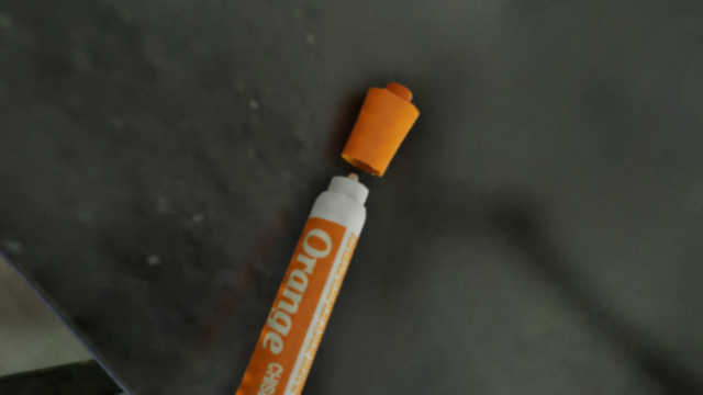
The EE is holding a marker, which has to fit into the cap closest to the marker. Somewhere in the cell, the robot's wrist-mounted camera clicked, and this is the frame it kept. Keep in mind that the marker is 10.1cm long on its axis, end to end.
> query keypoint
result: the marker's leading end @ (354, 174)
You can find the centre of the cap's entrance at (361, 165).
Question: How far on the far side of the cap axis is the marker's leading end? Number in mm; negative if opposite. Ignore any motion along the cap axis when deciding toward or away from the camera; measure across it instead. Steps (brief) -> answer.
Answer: Leading end at (354, 174), cap at (361, 165)
Gap along the axis ≈ 3.8 mm
Pushed straight in, it lands at (359, 164)
Its miss has a component of 0.3 px closer to the camera
Scale that way ≈ 0.51 px/mm
Offset = 0.3 / 0.51 = 0.6 mm
=> -0.6

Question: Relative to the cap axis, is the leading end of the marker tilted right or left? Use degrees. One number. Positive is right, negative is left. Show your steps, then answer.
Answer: Leading end at (354, 174)
50 mm back along its center line: (297, 321)
If it were straight, that would be at (282, 314)
The difference has a component of 15.7 px right
At about 3.28 px/mm, that's 15.7 / 3.28 = 4.8 mm
Its back end leans asin(4.8 / 50) = 6° that way, so its leading end points left
=> -6

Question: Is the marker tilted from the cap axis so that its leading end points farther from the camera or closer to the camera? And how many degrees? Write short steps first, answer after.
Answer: If it were straight, the marker would be seen about 82° from end-on
It's seen about 69° from end-on
Its back end leans 82 - 69 = 13° closer to the camera, so its leading end points farther from the camera
=> farther, 13°
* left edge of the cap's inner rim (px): (343, 155)
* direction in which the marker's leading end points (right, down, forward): [0.34, -0.89, 0.31]
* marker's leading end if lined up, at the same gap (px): (356, 175)
